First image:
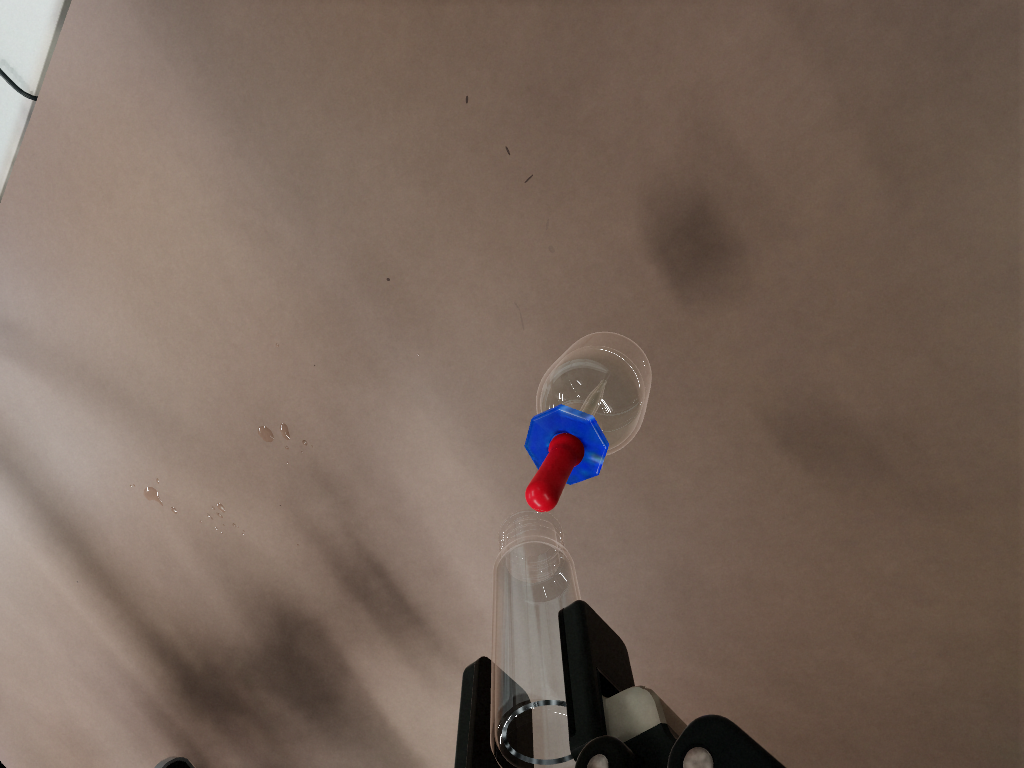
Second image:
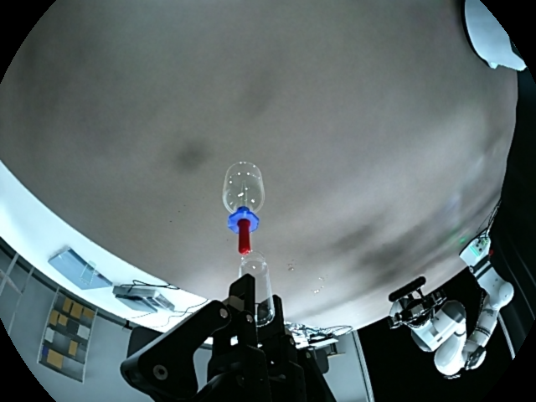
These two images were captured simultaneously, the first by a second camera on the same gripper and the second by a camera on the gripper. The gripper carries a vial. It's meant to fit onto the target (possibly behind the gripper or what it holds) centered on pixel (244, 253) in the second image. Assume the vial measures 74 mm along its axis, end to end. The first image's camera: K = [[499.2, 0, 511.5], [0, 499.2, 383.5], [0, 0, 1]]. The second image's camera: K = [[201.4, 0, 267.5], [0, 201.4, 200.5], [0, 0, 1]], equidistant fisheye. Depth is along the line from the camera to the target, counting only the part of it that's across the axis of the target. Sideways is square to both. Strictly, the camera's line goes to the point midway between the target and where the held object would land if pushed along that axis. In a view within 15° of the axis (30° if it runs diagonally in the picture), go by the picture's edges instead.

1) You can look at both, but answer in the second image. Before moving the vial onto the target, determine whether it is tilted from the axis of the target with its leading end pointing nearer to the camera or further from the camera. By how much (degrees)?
22° further
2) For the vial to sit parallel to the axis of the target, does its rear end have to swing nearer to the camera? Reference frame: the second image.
No
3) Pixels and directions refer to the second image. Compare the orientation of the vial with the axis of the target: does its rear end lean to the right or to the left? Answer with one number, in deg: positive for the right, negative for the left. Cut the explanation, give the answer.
-1
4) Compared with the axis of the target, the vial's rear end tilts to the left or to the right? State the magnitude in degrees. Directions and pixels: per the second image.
1° left
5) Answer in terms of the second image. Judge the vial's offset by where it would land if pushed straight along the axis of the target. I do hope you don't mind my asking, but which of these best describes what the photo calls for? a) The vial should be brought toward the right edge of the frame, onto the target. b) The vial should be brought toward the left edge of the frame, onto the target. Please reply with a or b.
b
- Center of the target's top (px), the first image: [537, 502]
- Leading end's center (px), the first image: [530, 534]
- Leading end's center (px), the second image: [253, 258]
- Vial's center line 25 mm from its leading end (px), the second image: [254, 274]
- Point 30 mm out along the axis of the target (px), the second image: [245, 279]
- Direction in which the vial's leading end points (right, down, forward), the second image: [-0.08, -0.31, 0.95]
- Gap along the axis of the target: 7.3 mm
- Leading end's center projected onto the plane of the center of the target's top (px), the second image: [253, 252]
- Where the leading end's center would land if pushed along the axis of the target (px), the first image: [536, 522]
